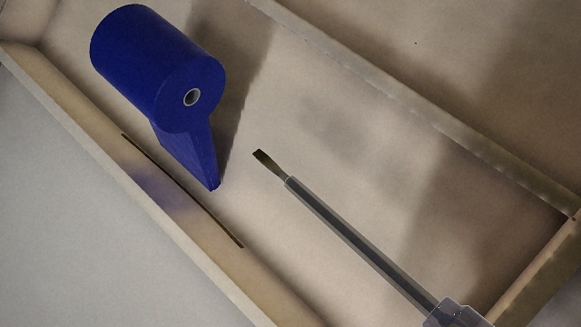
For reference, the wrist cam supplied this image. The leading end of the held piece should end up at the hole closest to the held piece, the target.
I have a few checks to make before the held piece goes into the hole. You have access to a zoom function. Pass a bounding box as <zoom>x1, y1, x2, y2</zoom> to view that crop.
<zoom>160, 40, 380, 260</zoom>
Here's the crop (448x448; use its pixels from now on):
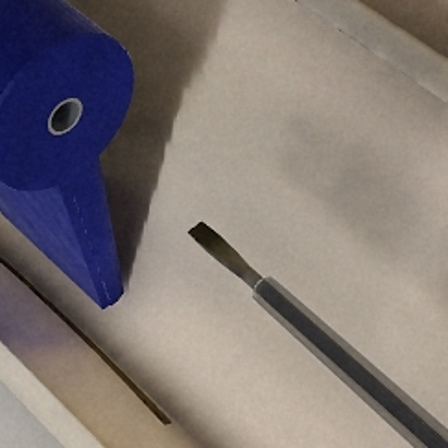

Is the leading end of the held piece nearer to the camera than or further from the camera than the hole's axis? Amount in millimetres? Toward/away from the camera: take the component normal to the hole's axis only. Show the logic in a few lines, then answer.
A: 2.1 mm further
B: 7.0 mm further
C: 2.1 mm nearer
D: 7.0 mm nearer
Leading end at [194, 227], hole at [65, 116]
Gap along the axis ≈ 25.2 mm
Pushed straight in, it lands at [85, 134]
Its miss has a component of 27.1 px further from the camera
Scale that way ≈ 3.89 px/mm
Offset = 27.1 / 3.89 = 7.0 mm
Answer: B

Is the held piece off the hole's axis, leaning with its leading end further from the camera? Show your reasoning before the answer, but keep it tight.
Leading end at [194, 227]
30 mm back along its center line: [340, 357]
If it were straight, that would be at [345, 354]
The difference has a component of 1.9 px nearer to the camera
At about 2.0 px/mm, that's 1.9 / 2.0 = 1.0 mm
Its tail end leans asin(1.0 / 30) = 2° that way, so its leading end points further from the camera
Answer: yes

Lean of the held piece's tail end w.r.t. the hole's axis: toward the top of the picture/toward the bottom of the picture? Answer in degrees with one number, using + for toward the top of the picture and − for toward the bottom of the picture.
-1

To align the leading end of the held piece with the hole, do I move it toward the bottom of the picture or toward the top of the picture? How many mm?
up, 0.1 mm

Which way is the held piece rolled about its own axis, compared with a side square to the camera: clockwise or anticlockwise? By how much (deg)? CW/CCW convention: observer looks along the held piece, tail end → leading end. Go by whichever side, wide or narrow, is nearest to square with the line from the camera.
clockwise, 22 deg

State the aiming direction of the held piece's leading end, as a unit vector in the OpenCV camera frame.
[-0.69, -0.60, 0.42]

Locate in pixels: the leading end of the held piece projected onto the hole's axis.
[177, 212]
